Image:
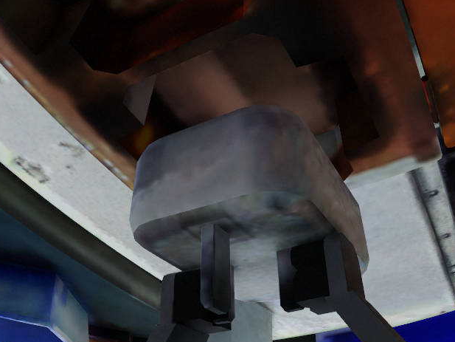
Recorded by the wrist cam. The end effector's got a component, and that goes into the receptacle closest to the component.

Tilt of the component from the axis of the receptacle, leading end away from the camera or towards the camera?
towards

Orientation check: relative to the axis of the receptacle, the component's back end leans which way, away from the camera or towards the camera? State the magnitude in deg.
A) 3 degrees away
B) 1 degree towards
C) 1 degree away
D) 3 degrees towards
A

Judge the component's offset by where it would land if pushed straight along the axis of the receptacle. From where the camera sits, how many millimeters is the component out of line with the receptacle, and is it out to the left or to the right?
4 mm, to the right

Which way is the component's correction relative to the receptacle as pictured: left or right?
Left

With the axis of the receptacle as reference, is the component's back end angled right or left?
right

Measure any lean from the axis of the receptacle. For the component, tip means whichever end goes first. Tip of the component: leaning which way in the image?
Left
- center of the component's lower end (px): [258, 183]
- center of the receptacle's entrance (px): [247, 141]
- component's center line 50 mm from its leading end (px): [266, 324]
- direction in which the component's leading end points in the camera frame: [-0.04, -0.68, 0.73]
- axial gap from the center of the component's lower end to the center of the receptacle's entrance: 20 mm
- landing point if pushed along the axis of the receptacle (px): [257, 140]
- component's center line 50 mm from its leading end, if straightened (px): [258, 322]
